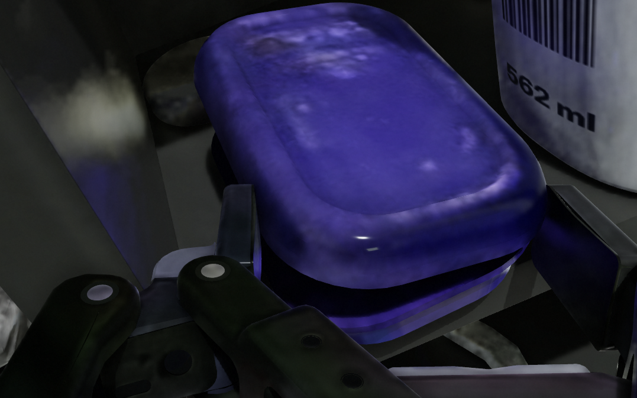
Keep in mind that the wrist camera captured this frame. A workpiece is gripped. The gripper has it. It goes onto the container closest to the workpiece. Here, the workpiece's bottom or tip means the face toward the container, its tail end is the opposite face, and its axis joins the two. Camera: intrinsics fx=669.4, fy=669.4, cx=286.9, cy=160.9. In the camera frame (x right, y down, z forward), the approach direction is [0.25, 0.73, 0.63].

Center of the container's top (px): (350, 165)
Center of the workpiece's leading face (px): (350, 125)
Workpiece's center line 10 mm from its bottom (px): (353, 95)
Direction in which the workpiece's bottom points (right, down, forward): [-0.02, 0.76, 0.65]
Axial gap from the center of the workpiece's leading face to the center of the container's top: 17.9 mm
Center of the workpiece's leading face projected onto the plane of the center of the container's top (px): (362, 172)
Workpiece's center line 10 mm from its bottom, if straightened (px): (343, 96)
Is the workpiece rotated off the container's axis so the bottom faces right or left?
Left
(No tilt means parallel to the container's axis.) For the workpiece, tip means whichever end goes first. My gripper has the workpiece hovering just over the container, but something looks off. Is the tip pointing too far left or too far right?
Too far left.
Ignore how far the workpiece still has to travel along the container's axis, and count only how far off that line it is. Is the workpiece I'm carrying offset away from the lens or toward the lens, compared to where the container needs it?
It's offset toward the lens.
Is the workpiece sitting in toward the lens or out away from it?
in
